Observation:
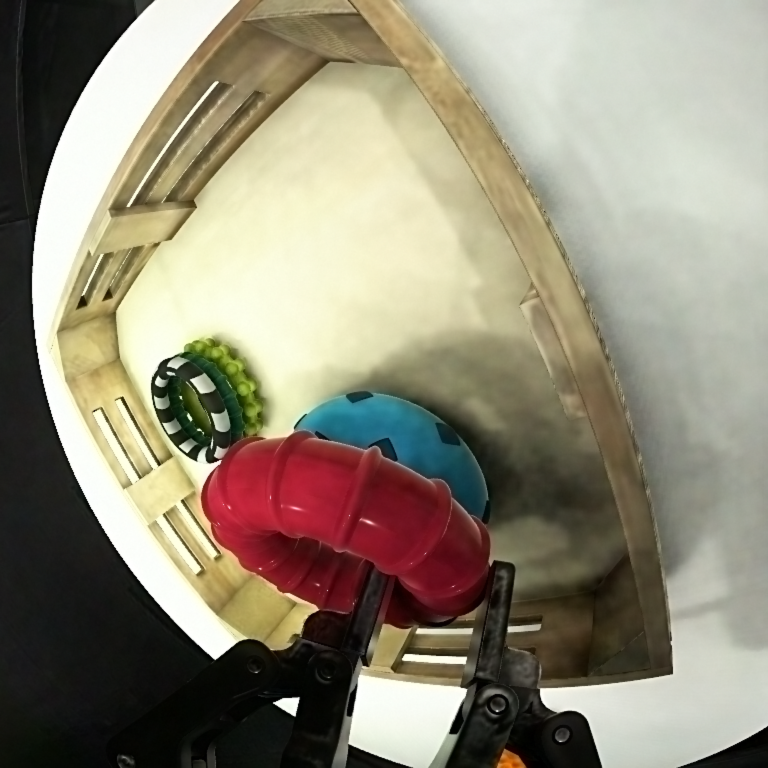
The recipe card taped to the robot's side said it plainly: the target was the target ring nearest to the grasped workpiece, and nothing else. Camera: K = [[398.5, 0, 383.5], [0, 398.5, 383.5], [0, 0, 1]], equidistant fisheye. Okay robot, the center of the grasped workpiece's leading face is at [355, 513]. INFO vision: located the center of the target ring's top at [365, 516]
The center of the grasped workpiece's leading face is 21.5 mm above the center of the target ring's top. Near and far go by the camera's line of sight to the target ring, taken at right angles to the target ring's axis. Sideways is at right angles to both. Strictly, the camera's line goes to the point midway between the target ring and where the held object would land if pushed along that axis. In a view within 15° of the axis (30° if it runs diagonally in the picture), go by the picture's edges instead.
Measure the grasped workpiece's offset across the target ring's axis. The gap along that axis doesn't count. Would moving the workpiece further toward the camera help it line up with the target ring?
No
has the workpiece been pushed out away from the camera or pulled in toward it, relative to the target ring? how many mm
pulled in toward the camera, 24 mm
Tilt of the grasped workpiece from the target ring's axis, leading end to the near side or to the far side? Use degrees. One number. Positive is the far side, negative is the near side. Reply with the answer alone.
-11
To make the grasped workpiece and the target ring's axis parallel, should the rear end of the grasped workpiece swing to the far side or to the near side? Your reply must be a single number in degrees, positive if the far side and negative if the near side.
-11
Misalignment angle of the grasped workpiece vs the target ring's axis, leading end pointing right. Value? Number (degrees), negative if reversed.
-14
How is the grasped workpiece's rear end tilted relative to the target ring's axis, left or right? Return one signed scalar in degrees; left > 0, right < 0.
-14
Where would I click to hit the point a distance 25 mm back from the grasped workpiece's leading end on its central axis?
[329, 578]
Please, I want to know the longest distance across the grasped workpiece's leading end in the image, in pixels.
242 px
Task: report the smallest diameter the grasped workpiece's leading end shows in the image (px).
115 px
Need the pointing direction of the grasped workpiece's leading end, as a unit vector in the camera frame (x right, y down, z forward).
[0.28, -0.63, 0.72]
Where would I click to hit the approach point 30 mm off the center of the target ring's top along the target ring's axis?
[328, 564]
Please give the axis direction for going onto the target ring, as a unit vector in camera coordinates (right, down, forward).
[0.42, -0.37, 0.83]
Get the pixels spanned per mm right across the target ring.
2.4
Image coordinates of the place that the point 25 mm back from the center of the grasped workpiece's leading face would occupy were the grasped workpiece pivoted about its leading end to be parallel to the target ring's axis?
[316, 563]
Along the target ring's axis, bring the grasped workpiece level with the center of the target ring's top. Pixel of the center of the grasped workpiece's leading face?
[381, 479]
